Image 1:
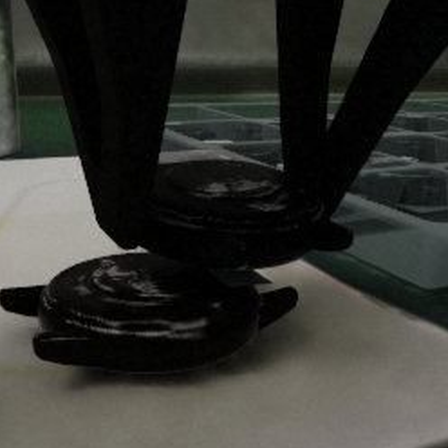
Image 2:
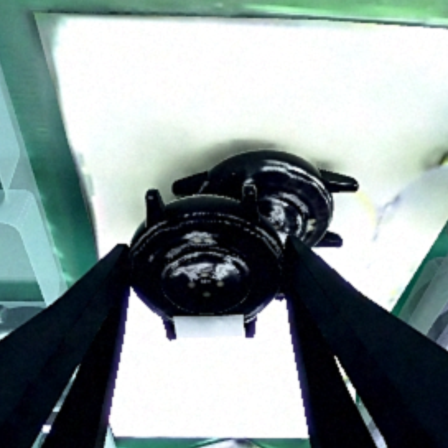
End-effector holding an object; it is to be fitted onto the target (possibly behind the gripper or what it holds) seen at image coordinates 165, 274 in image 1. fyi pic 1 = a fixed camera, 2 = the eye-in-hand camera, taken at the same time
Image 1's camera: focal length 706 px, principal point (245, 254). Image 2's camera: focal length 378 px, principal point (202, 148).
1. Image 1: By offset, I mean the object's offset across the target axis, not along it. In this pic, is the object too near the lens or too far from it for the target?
Too far
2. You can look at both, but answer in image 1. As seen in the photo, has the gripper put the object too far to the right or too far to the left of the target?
It has put it too far to the right.
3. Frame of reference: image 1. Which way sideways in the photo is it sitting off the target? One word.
right
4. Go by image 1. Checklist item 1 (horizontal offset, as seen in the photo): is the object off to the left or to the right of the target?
Right
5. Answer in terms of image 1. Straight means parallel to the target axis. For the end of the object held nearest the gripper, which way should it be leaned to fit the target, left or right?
left
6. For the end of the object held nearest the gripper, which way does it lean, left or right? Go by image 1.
right
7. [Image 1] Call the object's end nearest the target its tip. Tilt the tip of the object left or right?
Right
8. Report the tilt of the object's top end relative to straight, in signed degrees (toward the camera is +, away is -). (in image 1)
+6°
